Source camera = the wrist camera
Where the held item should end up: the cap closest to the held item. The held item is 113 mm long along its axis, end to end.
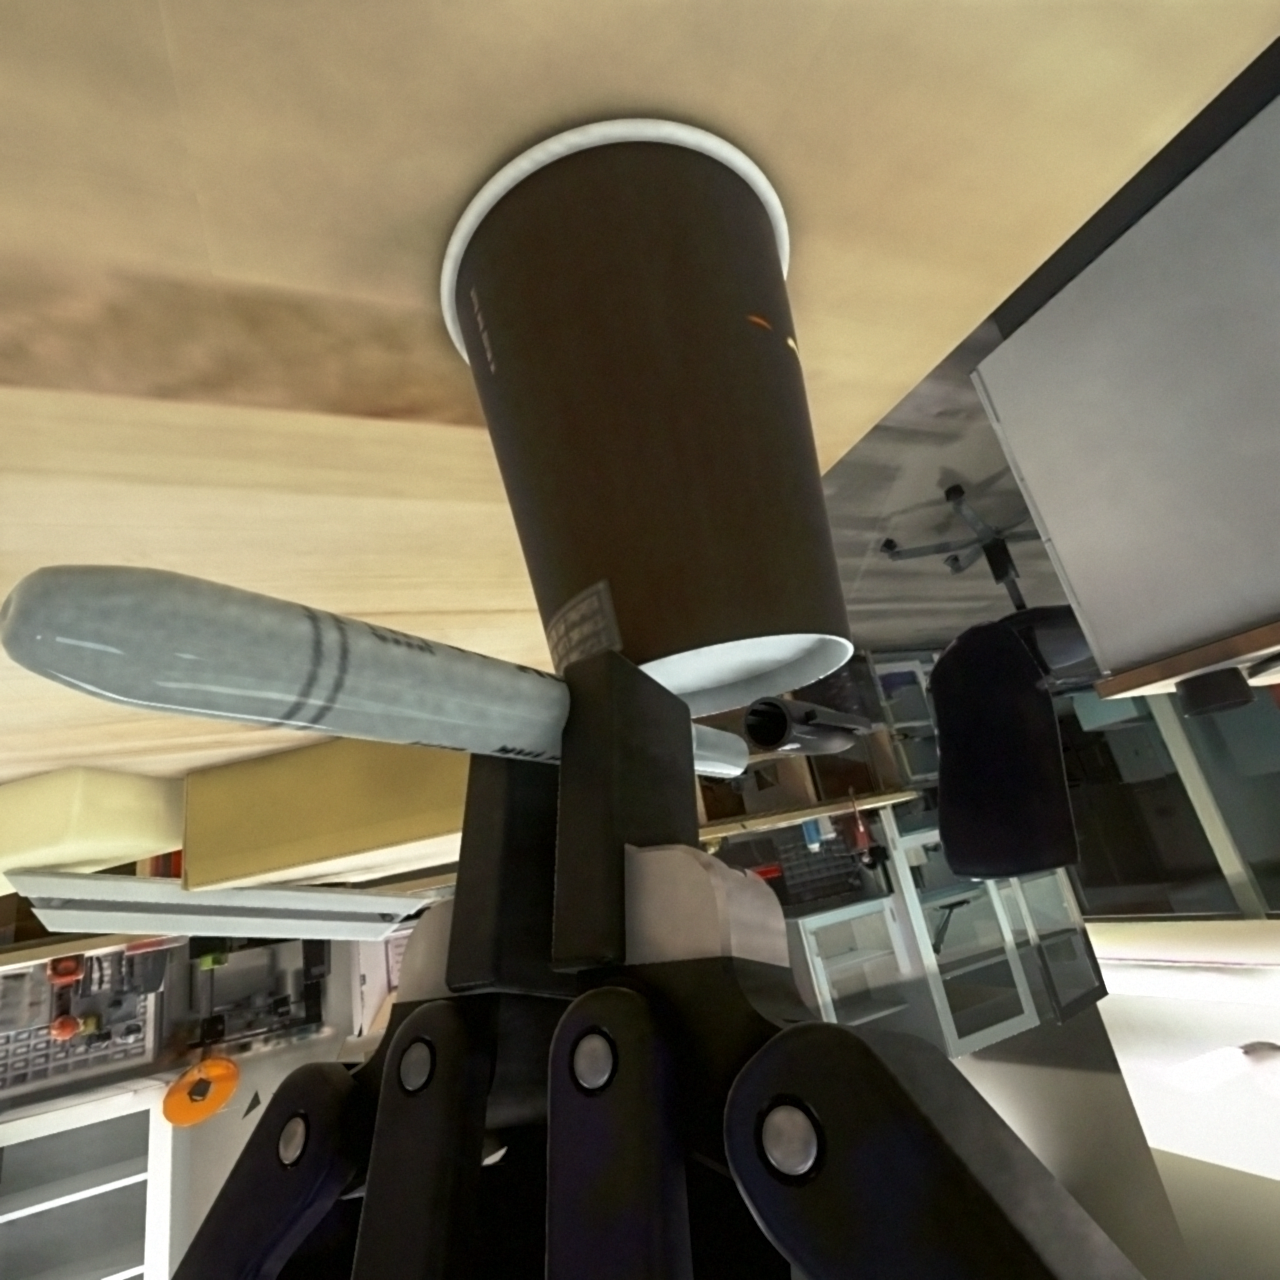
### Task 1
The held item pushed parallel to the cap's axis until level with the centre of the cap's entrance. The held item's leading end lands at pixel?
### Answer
(775, 757)
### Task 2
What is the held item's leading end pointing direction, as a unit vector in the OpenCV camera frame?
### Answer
[0.52, 0.22, 0.82]
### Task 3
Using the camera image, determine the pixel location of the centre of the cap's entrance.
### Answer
(766, 723)
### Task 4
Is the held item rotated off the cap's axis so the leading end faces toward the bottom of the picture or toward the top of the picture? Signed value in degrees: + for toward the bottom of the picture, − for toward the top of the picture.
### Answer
4
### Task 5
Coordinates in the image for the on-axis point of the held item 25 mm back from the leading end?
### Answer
(668, 743)
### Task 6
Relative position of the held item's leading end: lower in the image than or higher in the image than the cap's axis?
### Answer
Lower
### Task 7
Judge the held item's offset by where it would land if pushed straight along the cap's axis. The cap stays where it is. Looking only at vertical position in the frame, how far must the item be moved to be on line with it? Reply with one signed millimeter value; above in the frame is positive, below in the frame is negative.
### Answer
+7.4 mm
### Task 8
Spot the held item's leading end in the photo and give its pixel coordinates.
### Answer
(728, 755)
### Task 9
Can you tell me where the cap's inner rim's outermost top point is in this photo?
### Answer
(768, 701)
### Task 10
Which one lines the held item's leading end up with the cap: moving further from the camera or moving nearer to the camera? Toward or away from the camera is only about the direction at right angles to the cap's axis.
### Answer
Further
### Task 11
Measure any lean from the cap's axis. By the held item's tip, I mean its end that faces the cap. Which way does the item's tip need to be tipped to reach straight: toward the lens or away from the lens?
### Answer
Toward the lens, by 6°.
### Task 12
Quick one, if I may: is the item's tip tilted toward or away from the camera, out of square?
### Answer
Away
